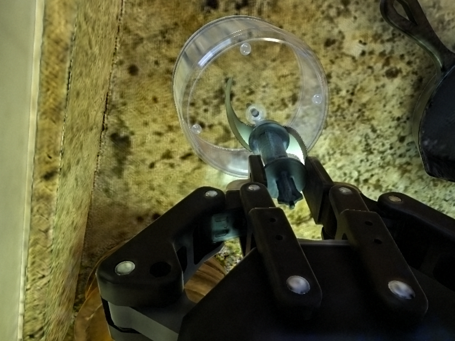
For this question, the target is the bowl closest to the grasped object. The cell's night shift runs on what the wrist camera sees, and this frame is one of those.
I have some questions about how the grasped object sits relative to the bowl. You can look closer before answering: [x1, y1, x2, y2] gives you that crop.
[70, 20, 350, 300]
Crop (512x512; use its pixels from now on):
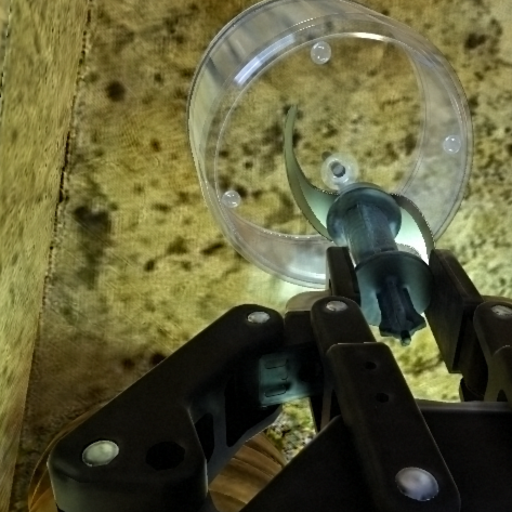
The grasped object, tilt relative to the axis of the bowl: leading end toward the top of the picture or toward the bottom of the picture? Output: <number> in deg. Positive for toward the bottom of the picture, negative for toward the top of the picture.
-7
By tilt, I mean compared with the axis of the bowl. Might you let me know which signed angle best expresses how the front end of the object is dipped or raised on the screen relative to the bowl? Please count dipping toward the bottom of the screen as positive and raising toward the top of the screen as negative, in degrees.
-7°
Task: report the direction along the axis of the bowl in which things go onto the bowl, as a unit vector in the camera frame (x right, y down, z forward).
[-0.09, -0.43, 0.90]
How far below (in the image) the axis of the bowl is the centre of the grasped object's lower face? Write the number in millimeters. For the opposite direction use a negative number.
14
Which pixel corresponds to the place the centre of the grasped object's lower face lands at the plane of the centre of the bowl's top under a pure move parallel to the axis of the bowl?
[357, 206]
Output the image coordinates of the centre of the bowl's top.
[344, 171]
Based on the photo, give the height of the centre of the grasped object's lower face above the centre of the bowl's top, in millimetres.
6 mm
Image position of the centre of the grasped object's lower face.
[360, 211]
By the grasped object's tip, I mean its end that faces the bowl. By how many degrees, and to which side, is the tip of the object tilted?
3° to the right
